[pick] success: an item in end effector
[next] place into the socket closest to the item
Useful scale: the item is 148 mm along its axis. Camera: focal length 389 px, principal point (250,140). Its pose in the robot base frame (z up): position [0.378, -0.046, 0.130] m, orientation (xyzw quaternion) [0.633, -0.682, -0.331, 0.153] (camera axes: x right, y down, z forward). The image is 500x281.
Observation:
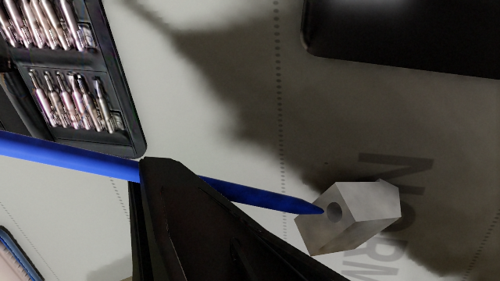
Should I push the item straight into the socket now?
Not yet. Swing the item's back end 12 deg down in the image and 4 deg towards the camera, pivoting on its leading end. Shift the item 1.6 mm towards the camera. Then push it straight in.
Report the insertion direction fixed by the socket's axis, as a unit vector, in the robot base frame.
[-0.54, -0.62, -0.57]
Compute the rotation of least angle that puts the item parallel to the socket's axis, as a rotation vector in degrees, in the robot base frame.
[9, -9, 1]
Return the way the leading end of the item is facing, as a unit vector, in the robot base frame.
[-0.62, -0.69, -0.37]
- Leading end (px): (323,211)
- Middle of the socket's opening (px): (334,212)
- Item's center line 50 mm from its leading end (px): (211,187)
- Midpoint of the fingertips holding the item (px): (175,167)
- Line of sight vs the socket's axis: 41 deg
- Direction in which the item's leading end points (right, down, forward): [0.84, 0.25, 0.48]
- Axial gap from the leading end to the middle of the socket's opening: 4.6 mm
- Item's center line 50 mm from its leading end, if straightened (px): (215,219)
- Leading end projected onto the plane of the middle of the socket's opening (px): (331,211)
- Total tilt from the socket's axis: 13 deg
